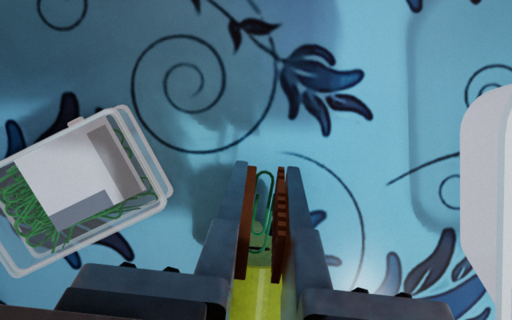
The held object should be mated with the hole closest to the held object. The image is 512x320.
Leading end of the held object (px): (253, 253)
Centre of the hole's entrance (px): (255, 248)
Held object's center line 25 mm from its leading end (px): (266, 183)
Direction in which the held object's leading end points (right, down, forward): [-0.17, 0.97, 0.15]
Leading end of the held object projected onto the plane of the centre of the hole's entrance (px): (252, 258)
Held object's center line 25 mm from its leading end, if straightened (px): (259, 183)
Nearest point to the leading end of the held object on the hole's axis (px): (255, 244)
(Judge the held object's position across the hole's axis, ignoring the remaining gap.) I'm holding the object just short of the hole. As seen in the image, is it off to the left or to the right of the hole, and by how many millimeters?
To the left, 0.7 mm
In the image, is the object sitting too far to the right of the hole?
No
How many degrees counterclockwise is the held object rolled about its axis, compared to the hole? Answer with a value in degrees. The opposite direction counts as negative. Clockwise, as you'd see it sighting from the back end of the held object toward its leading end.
-2
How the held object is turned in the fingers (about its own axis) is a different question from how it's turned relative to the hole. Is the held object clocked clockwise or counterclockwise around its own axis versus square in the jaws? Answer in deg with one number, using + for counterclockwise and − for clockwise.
2
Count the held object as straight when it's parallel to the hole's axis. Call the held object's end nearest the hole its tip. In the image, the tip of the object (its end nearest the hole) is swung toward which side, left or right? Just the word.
left
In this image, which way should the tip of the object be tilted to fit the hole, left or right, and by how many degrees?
Right, 5 degrees
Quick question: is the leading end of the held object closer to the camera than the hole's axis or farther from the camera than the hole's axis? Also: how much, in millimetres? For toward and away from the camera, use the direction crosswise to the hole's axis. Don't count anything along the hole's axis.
Closer, 8.3 mm
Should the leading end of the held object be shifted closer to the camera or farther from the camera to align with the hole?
Farther
